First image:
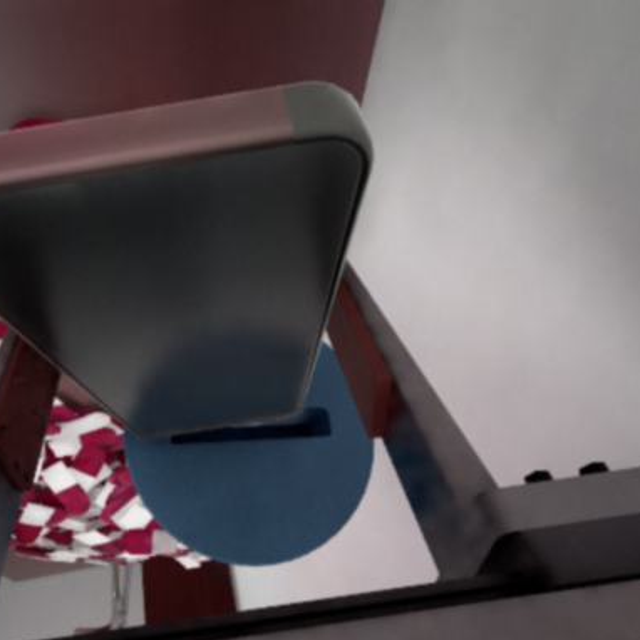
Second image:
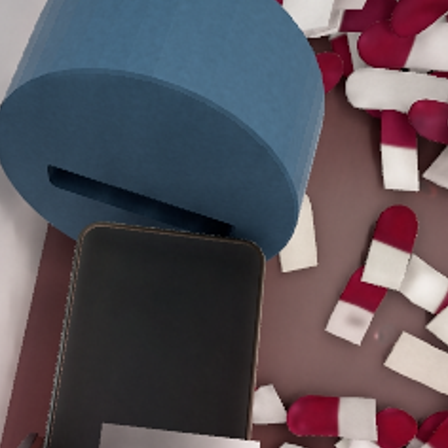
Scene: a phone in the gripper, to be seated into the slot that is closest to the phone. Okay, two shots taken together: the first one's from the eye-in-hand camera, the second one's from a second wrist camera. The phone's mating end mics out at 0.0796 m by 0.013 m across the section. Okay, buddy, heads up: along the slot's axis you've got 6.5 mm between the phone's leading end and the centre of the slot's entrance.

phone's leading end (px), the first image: [218, 416]
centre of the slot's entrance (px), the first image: [251, 425]
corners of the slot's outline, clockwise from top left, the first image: [169, 413], [327, 406], [332, 436], [170, 444]
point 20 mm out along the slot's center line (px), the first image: [257, 415]
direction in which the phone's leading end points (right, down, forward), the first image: [0.08, 0.42, 0.90]
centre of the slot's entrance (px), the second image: [140, 205]
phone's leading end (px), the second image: [172, 234]
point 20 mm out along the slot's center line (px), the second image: [126, 246]
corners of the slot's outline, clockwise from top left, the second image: [46, 163], [237, 226], [225, 243], [50, 185]
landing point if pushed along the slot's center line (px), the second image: [176, 221]
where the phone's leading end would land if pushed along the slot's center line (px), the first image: [217, 419]
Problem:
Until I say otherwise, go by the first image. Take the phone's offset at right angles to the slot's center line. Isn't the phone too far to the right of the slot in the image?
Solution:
No
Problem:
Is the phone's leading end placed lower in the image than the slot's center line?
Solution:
no
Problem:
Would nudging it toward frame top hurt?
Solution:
Yes
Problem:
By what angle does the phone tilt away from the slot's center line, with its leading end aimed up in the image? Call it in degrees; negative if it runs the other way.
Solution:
-0.7
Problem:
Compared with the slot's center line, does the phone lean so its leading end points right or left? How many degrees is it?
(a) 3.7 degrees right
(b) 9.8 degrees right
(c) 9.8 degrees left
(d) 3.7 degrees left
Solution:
b
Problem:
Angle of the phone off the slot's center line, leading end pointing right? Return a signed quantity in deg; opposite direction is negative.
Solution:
9.8
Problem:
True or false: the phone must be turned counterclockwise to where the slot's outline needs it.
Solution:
False
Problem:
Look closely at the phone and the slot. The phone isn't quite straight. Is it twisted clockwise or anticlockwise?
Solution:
anticlockwise
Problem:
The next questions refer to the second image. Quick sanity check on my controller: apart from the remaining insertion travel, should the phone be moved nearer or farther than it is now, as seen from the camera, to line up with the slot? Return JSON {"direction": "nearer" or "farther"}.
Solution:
{"direction": "nearer"}
